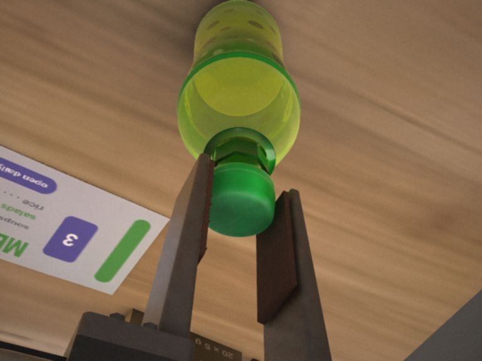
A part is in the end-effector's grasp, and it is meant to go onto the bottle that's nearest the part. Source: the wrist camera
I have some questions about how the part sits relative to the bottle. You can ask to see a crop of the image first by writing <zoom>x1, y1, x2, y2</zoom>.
<zoom>180, 100, 310, 230</zoom>
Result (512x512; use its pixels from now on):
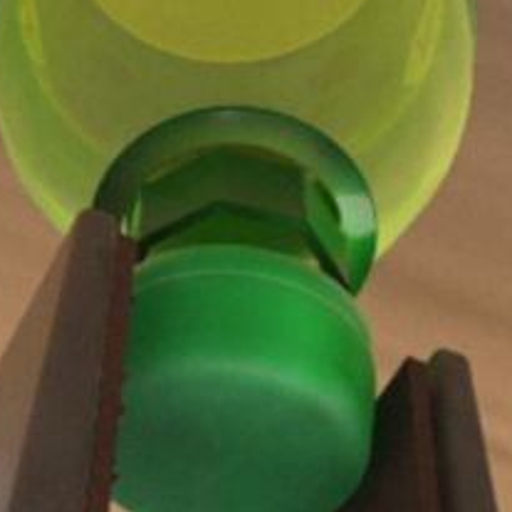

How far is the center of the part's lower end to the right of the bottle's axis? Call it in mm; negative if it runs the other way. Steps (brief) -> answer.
Leading end at (231, 344), bottle at (232, 301)
Gap along the axis ≈ 5.3 mm
Pushed straight on, it lands at (231, 316)
Its miss has a component of 1.4 px to the left
Scale that way ≈ 9.44 px/mm
Offset = 1.4 / 9.44 = 0.1 mm
=> -0.1

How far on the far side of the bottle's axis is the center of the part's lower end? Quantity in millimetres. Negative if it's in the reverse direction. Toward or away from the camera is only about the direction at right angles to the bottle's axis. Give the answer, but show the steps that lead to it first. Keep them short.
Leading end at (231, 344), bottle at (232, 301)
Gap along the axis ≈ 5.3 mm
Pushed straight on, it lands at (231, 316)
Its miss has a component of 15.4 px further from the camera
Scale that way ≈ 7.98 px/mm
Offset = 15.4 / 7.98 = 1.9 mm
=> 1.9

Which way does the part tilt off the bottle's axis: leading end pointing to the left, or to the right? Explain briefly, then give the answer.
Leading end at (231, 344)
10 mm back along its center line: (224, 417)
If it were straight, that would be at (232, 399)
The difference has a component of 7.8 px to the left
At about 10.03 px/mm, that's 7.8 / 10.03 = 0.8 mm
Its back end leans asin(0.8 / 10) = 5° that way, so its leading end points to the right
=> right

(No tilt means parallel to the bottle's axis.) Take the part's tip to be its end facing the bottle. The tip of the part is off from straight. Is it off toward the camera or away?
toward
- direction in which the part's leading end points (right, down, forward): [0.07, -0.72, 0.69]
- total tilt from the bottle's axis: 15°
